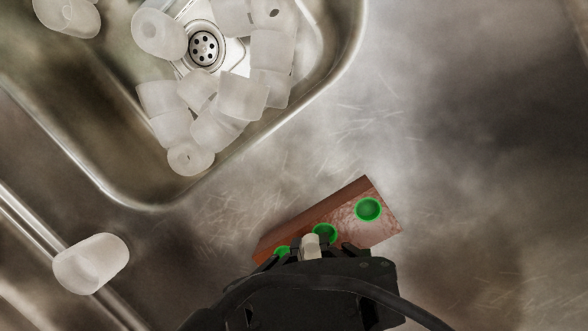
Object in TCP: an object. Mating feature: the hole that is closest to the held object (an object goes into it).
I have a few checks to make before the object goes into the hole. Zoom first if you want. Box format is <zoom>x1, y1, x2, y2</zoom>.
<zoom>270, 190, 370, 290</zoom>
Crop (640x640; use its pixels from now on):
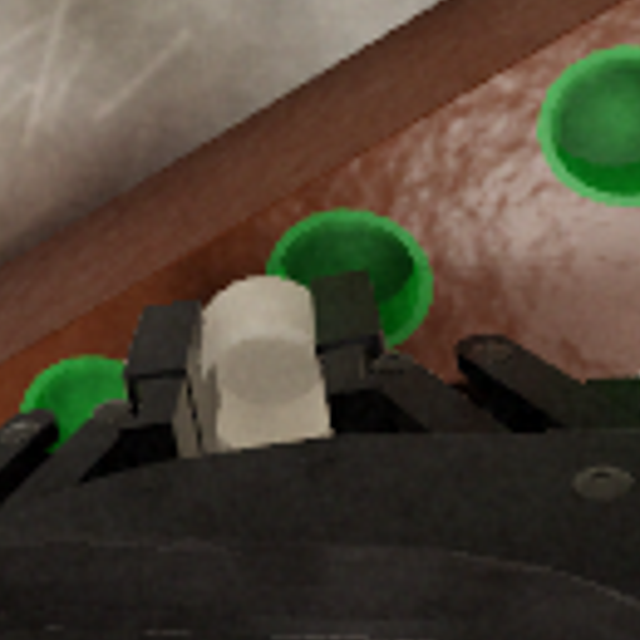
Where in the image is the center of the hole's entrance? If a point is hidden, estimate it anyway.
[348, 284]
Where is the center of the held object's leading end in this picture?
[267, 341]
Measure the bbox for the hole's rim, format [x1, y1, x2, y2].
[277, 220, 420, 346]
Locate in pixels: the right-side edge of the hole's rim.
[421, 286]
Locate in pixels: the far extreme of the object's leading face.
[268, 410]
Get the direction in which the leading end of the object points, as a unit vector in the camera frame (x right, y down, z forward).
[0.08, -0.12, 0.99]
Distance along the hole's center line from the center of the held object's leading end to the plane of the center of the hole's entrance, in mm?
10 mm
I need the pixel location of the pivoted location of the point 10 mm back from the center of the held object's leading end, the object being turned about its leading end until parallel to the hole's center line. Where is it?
[265, 390]
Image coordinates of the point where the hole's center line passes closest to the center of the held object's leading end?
[350, 328]
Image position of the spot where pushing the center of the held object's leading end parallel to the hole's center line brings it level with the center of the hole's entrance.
[269, 296]
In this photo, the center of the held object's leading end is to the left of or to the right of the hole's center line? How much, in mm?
11 mm left
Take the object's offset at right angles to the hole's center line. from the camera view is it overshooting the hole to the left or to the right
to the left
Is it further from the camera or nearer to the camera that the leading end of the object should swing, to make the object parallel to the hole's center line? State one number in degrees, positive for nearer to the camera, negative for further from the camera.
7
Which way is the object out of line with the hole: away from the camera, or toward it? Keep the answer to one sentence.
It is out of line away from the camera.
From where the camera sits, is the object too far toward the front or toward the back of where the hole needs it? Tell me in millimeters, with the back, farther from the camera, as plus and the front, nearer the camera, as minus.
+2 mm
